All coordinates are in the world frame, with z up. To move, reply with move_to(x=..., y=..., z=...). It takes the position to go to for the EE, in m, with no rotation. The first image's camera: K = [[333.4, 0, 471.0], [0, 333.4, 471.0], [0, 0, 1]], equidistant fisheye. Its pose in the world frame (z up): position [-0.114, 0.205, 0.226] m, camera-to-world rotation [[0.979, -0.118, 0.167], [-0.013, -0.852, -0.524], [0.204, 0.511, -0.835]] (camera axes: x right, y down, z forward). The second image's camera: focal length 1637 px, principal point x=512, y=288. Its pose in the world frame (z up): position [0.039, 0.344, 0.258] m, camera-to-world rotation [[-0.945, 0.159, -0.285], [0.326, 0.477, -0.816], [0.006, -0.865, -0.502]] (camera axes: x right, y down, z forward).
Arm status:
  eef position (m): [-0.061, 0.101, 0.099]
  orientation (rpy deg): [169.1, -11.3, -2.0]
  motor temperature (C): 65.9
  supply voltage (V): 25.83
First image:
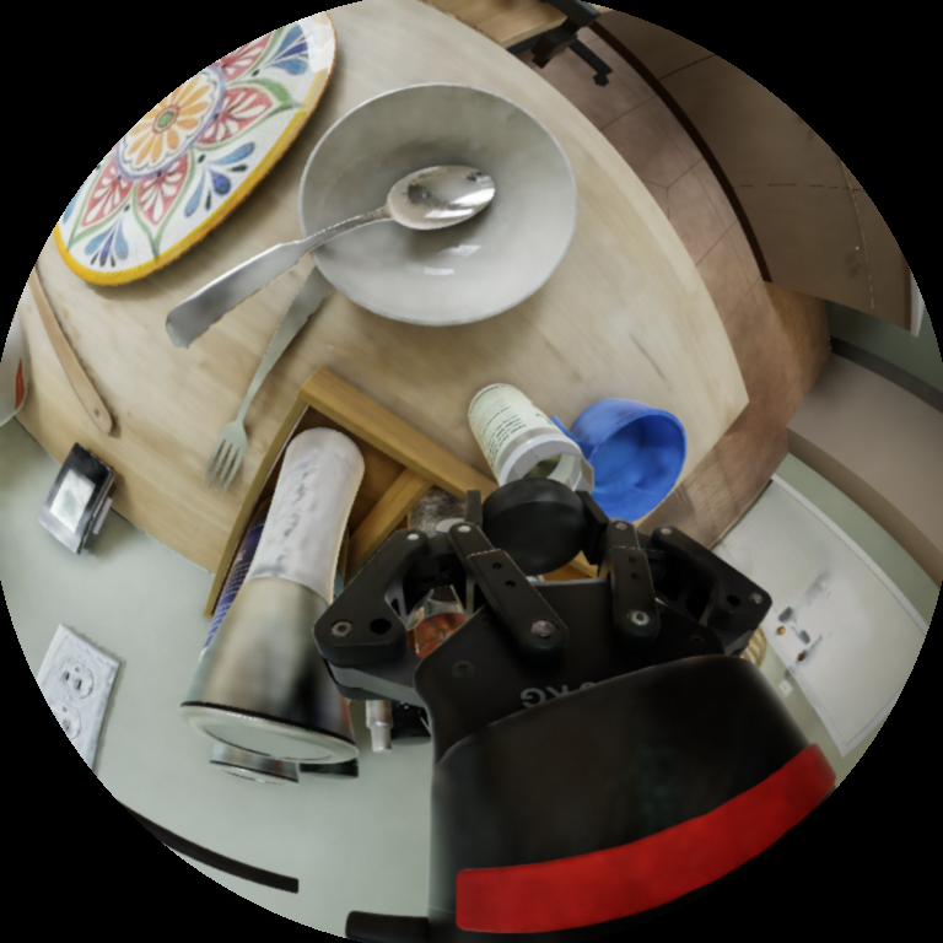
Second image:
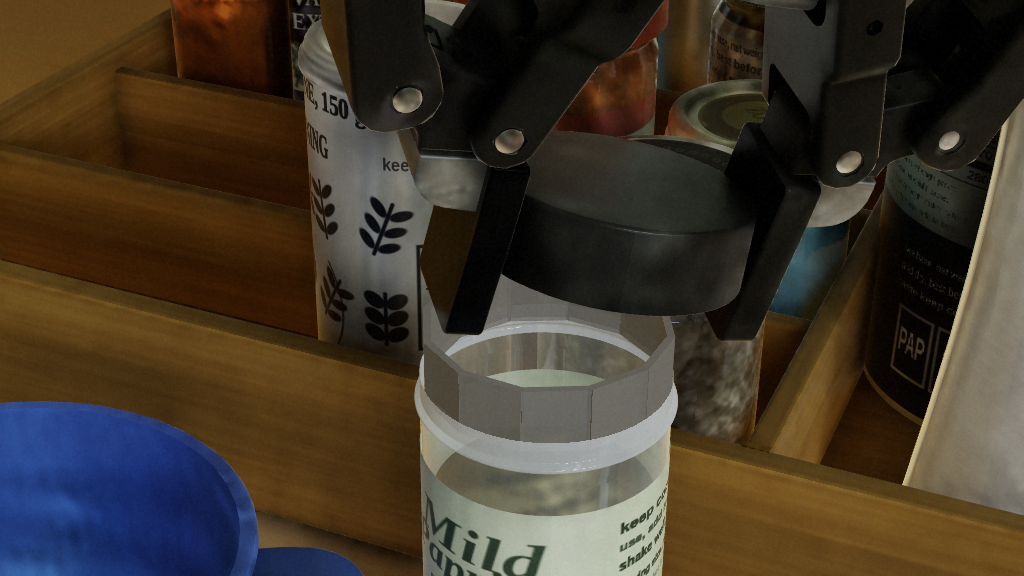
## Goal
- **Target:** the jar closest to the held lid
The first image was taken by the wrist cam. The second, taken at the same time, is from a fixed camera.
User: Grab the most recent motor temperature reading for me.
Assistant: 65.9 C
